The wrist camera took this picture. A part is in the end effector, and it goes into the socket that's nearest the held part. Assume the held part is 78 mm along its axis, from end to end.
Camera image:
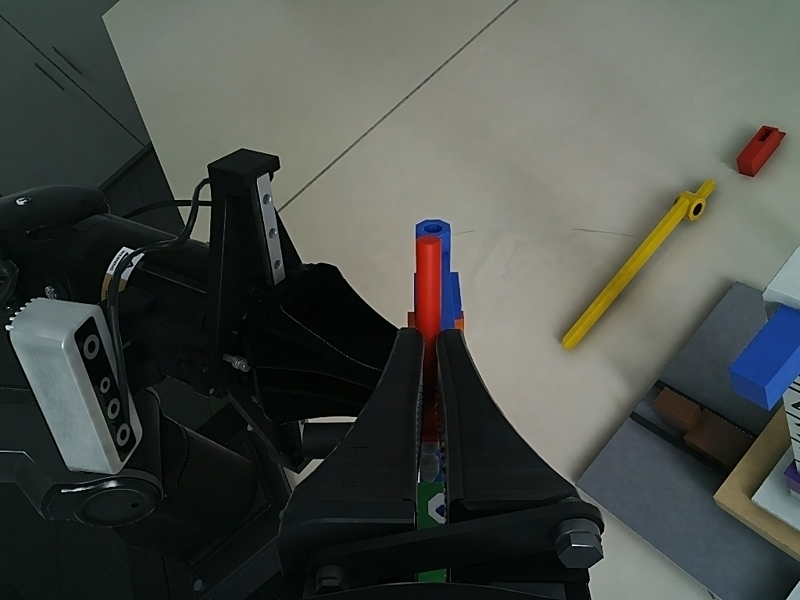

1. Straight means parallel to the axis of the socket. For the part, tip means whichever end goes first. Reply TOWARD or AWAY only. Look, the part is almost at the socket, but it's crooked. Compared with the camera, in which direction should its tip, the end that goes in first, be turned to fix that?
AWAY
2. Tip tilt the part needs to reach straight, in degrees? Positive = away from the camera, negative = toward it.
+9°
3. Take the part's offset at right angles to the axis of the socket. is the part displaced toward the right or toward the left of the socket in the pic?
toward the left
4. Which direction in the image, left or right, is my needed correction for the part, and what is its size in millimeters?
Right, 5.3 mm
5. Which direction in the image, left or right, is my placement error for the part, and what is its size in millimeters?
Left, 5.3 mm
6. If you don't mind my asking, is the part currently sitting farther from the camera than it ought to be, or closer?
farther
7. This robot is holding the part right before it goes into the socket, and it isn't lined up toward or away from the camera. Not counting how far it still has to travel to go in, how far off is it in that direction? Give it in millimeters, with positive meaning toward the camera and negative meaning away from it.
-1.2 mm
